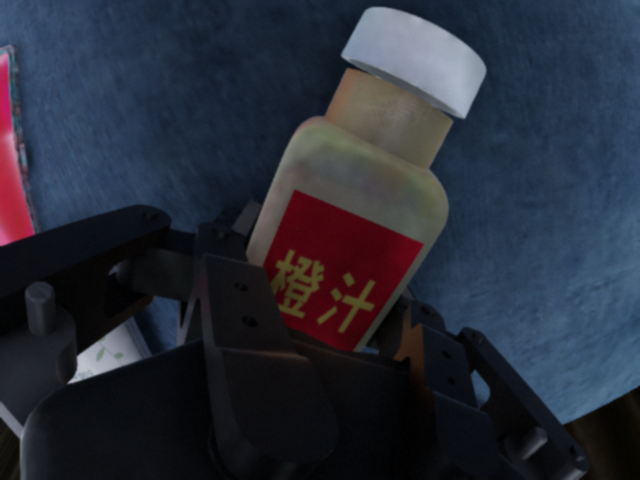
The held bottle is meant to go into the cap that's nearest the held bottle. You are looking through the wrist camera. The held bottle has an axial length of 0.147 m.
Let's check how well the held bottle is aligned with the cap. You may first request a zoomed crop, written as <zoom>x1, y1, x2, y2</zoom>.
<zoom>240, 0, 630, 390</zoom>
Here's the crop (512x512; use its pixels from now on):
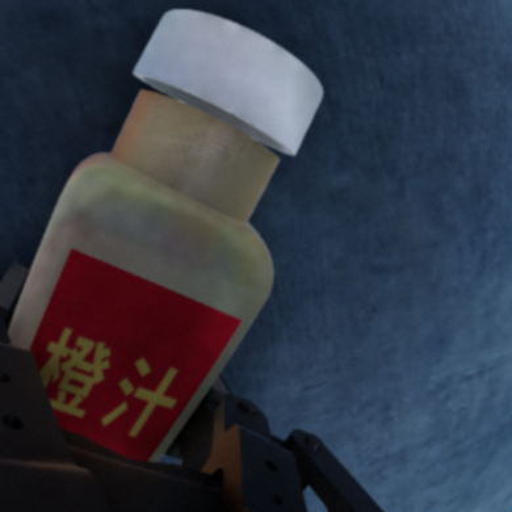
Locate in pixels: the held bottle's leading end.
[210, 124]
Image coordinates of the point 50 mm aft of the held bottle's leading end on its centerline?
[119, 307]
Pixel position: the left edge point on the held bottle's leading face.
[140, 91]
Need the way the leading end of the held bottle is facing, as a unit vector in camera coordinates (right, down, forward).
[0.40, -0.82, -0.41]
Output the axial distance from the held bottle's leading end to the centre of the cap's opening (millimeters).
2.7 mm
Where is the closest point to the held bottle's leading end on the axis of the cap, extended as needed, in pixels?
[209, 123]
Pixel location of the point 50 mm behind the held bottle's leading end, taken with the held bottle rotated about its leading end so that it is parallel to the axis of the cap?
[118, 303]
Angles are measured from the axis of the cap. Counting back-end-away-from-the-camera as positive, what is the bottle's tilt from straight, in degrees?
-3 degrees
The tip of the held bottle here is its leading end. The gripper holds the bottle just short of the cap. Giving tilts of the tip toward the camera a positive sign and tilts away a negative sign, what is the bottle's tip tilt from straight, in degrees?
-3°
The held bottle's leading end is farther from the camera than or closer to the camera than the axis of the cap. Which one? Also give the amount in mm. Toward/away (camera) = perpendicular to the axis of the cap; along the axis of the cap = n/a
Hard to tell from this view: probably between 5.0 mm closer and 13.0 mm farther. A closer look or another angle would help.
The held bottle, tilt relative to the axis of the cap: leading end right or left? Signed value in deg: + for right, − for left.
-1
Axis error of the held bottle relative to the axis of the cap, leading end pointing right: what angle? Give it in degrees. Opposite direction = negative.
-1
